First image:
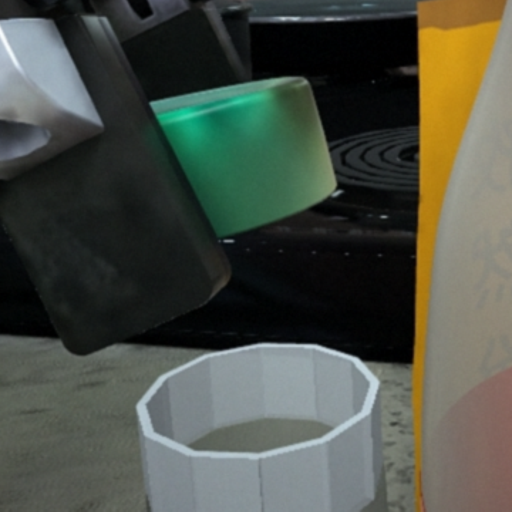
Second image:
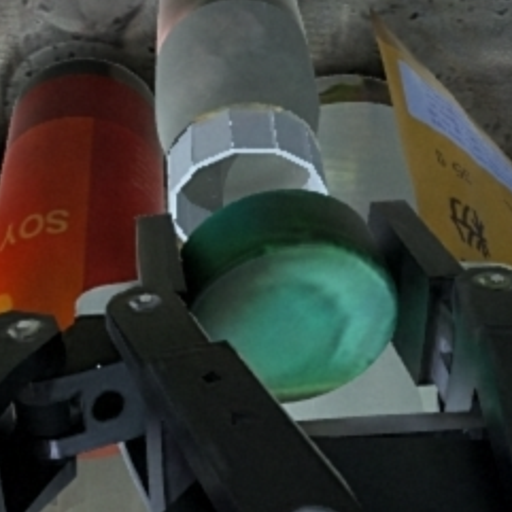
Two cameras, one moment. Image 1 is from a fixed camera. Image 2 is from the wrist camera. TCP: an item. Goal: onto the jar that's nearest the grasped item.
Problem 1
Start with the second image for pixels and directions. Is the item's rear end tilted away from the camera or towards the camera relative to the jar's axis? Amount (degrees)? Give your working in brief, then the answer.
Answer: If it were straight, the item would be seen about 50° from end-on
It's seen about 40° from end-on
Its rear end leans 50 - 40 = 10° towards the camera, so its leading end points away from the camera
Answer: 10° towards

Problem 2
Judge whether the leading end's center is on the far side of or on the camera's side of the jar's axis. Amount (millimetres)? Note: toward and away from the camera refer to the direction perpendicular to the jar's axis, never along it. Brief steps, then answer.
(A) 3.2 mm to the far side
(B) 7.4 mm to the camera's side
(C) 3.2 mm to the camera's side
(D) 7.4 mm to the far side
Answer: The second image: leading end at (272, 274), jar at (247, 208)
The first image: leading end at (200, 219), jar at (260, 393)
Let g be the gap along the axis, d the offset away from the second image's camera, and s the offset to the right in the second image
s ≈ 3.7 mm
In the second image it looks 14.0 mm out along the axis: 0.71 g + 0.71 d - 0.01 s = 14.0
In the first image it looks -6.9 mm across the axis (right is positive): 0.99 d + 0.12 s = -6.9
Solving: g = 27.2 mm, d = -7.4 mm
Answer: B

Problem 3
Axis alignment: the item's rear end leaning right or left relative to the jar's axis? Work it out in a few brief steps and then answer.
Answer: Leading end at (272, 274)
10 mm back along its center line: (281, 306)
If it were straight, that would be at (277, 313)
The difference has a component of 4.5 px right
At about 5.22 px/mm, that's 4.5 / 5.22 = 0.9 mm
Its rear end leans asin(0.9 / 10) = 5° that way, so its leading end points left
Answer: right
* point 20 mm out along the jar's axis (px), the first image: (250, 270)
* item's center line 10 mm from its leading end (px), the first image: (182, 154)
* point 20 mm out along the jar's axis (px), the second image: (254, 273)
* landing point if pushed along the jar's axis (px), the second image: (260, 182)
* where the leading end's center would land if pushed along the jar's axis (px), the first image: (214, 385)

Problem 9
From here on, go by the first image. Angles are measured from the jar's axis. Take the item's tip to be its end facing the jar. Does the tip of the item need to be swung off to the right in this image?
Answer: No.

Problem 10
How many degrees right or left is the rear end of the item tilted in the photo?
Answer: 10° left.
